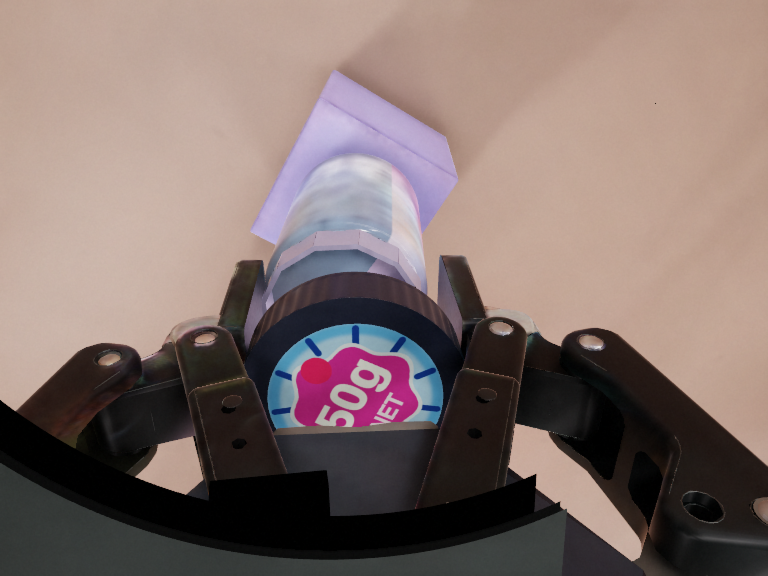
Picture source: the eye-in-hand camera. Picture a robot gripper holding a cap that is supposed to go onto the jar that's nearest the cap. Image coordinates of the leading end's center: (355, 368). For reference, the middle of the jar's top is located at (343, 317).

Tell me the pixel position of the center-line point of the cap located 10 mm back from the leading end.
(355, 392)
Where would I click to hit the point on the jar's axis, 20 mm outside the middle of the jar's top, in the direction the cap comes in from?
(337, 359)
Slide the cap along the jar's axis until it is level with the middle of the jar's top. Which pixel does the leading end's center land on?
(359, 317)
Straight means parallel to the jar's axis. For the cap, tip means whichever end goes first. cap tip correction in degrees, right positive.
3
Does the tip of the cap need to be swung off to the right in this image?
Yes.
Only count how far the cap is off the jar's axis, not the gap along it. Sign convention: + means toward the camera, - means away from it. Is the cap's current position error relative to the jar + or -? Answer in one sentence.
The error is +.
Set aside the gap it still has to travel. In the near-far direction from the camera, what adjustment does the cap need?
Move it farther from the camera.
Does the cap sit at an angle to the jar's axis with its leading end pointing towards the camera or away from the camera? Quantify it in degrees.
away, 4°
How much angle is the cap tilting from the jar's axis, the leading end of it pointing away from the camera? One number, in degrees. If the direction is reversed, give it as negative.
4
